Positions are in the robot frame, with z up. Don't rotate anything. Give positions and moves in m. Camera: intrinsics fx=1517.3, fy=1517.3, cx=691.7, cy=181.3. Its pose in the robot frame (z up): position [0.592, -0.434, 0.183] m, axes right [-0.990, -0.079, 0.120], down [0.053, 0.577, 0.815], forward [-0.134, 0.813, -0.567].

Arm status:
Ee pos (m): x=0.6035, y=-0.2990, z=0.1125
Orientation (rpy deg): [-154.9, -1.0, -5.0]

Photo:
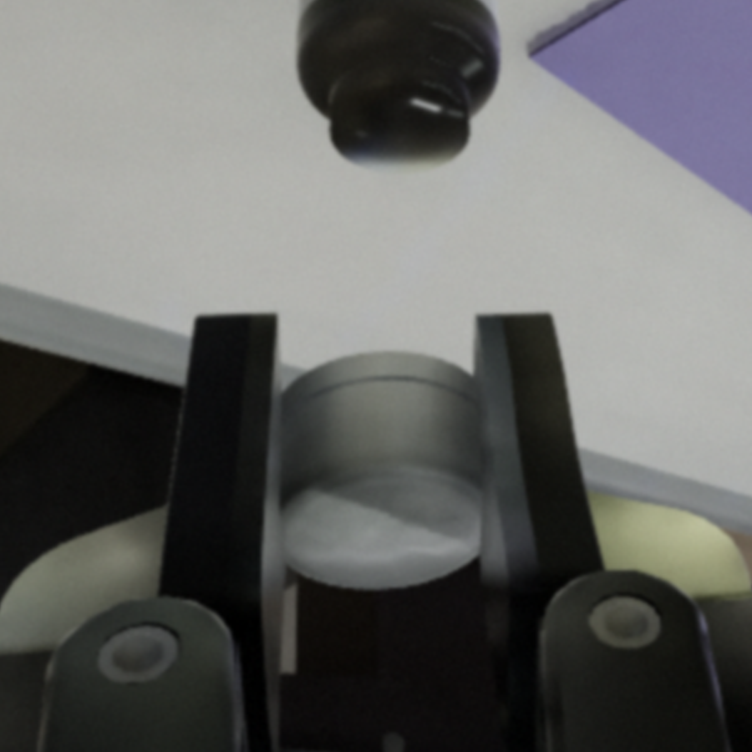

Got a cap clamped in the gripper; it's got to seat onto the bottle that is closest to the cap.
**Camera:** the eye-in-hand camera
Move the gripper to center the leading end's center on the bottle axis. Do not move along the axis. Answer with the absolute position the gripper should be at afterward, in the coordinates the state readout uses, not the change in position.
x=0.6017, y=-0.2951, z=0.1125
